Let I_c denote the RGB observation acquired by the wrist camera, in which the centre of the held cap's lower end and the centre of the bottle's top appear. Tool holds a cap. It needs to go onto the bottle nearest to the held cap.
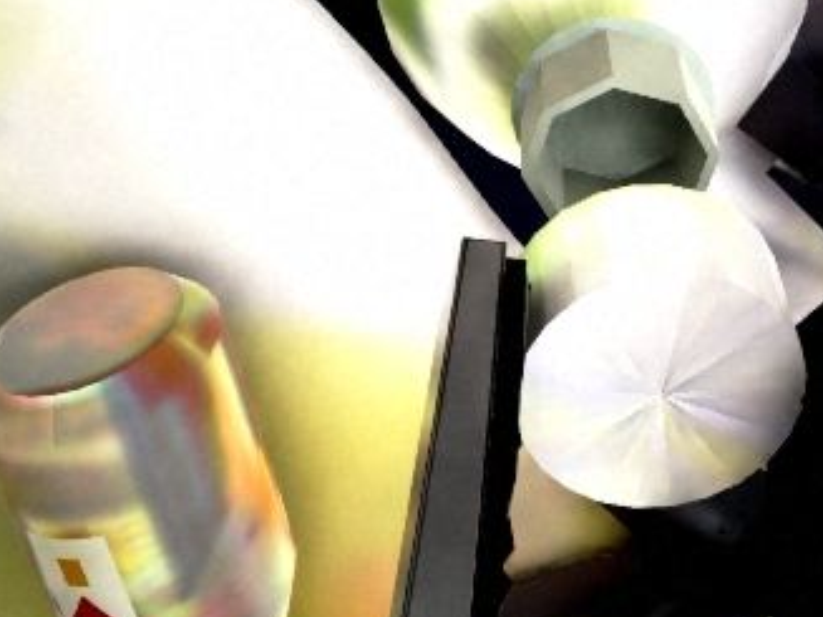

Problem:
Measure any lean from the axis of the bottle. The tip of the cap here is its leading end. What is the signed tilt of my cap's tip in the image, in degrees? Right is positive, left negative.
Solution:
-3°
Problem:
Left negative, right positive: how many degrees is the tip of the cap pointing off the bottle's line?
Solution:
-3°
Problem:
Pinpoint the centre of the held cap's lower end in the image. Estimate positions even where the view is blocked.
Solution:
x=640, y=289
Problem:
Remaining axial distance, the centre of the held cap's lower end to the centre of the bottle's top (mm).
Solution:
17.8 mm
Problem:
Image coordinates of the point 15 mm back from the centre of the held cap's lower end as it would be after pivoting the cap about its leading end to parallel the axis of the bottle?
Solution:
x=652, y=386
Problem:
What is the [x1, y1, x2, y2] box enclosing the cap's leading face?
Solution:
[509, 176, 769, 393]
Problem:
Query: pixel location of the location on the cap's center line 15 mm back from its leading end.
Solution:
x=659, y=385
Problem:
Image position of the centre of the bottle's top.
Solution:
x=620, y=164
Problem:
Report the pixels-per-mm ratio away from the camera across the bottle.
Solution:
7.3
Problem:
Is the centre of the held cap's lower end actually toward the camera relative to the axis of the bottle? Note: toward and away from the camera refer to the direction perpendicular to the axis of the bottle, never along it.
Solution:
no
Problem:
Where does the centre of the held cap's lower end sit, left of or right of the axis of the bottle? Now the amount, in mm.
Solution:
right, 0.5 mm
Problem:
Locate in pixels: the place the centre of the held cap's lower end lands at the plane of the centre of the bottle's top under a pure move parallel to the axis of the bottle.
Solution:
x=628, y=196
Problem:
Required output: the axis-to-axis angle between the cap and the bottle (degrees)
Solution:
3°
